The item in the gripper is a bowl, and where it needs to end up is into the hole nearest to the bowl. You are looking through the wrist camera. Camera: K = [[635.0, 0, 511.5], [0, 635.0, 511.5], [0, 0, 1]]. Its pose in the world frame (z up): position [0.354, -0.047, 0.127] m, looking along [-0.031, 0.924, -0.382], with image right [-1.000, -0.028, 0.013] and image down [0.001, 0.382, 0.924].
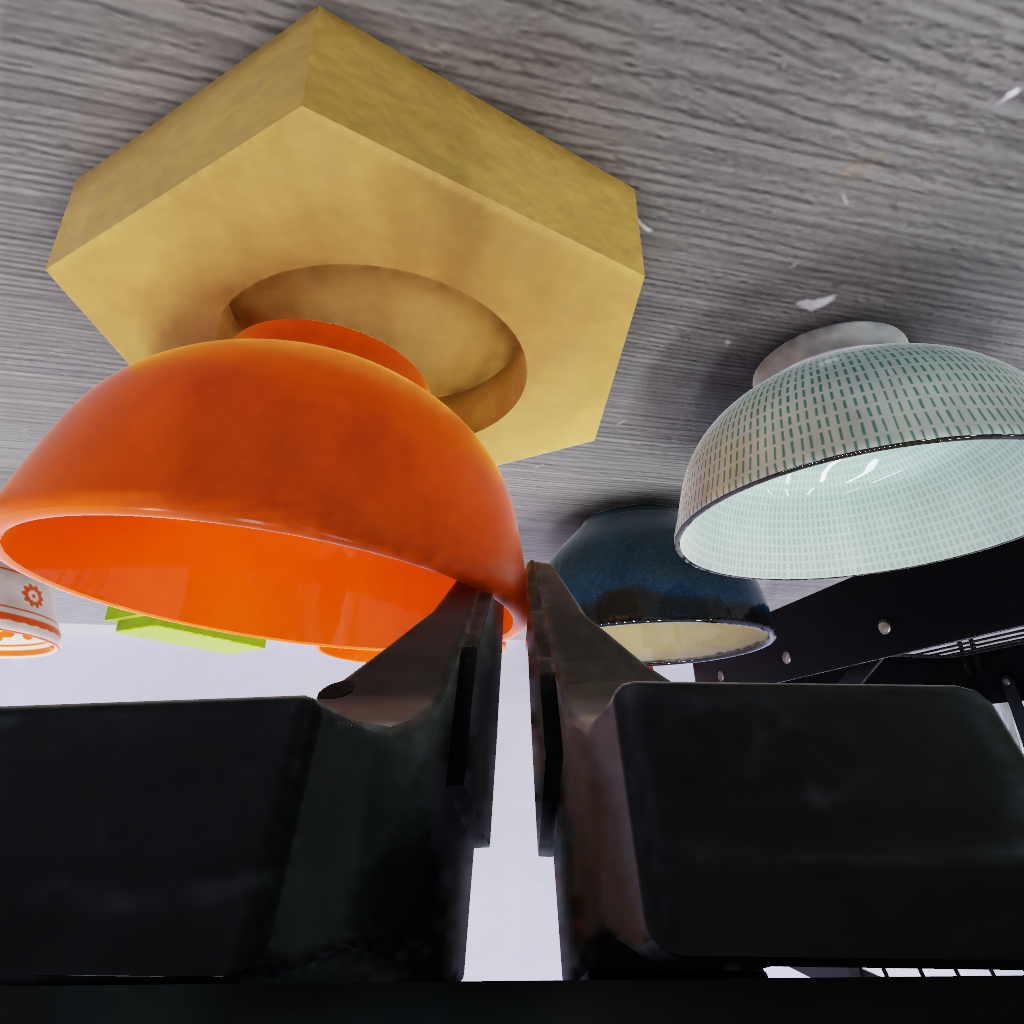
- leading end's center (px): (332, 381)
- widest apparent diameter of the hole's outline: 315 px
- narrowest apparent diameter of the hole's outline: 178 px
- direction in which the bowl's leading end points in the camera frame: [0.08, -0.92, 0.38]
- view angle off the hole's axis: 56 degrees
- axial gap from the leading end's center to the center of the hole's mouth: 4.8 mm
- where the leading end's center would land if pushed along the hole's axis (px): (334, 366)
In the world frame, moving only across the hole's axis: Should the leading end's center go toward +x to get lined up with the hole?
no
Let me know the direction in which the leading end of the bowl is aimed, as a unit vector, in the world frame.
[-0.10, -0.01, -1.00]
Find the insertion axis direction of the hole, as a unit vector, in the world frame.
[0.00, 0.00, -1.00]
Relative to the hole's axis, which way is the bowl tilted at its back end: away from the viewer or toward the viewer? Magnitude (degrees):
2 degrees away
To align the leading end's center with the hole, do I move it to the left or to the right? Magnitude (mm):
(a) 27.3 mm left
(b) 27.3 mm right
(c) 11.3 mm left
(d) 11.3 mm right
d
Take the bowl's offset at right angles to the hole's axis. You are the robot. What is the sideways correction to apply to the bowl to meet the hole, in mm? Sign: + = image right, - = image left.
+11.3 mm
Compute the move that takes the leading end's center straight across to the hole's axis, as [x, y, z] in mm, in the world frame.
[-10.7, 3.9, 0.0]
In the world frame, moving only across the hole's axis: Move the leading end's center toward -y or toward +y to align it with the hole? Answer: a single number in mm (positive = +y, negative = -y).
3.9
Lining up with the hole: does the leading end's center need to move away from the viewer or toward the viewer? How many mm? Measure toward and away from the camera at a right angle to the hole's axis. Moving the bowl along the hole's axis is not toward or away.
1.2 mm away
